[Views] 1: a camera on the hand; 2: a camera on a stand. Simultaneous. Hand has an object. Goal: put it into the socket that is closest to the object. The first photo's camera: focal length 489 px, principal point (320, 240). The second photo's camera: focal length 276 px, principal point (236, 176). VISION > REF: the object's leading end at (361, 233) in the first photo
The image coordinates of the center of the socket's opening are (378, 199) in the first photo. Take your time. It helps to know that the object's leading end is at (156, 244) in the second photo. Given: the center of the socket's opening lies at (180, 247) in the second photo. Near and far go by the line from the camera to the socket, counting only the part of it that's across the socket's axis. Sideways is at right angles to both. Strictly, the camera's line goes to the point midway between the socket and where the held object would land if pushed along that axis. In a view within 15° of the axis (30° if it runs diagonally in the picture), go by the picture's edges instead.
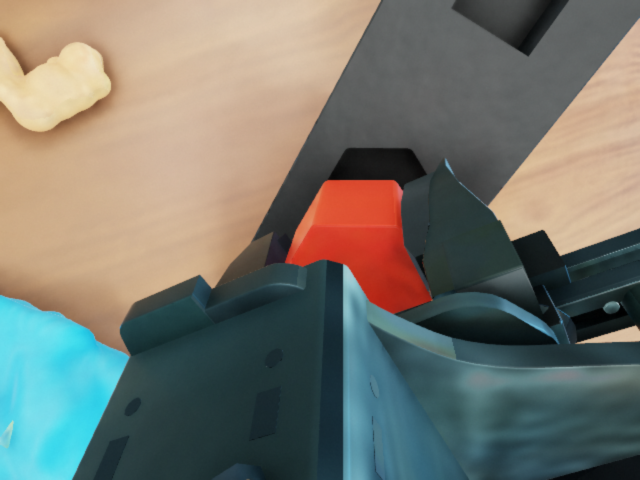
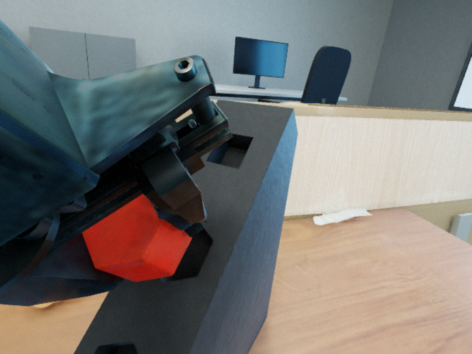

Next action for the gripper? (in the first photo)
Tilt the object's tail end 4° left, pivoting on its leading end. Shift the object 2.9 mm right and 3.2 mm to the near side. Then push it straight in.
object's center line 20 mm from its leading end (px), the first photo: (358, 272)
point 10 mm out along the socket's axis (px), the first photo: (376, 213)
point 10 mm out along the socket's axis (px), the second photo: (170, 241)
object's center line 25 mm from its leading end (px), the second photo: (125, 224)
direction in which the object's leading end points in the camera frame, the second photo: [0.22, 0.50, 0.84]
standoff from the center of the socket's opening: 17.2 mm
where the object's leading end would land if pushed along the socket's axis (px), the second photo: (173, 254)
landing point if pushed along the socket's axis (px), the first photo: (367, 207)

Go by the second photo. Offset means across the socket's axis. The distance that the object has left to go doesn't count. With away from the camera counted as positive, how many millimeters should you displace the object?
-1.1 mm

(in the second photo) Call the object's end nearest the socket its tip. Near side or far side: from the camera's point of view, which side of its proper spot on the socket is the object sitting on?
Far side
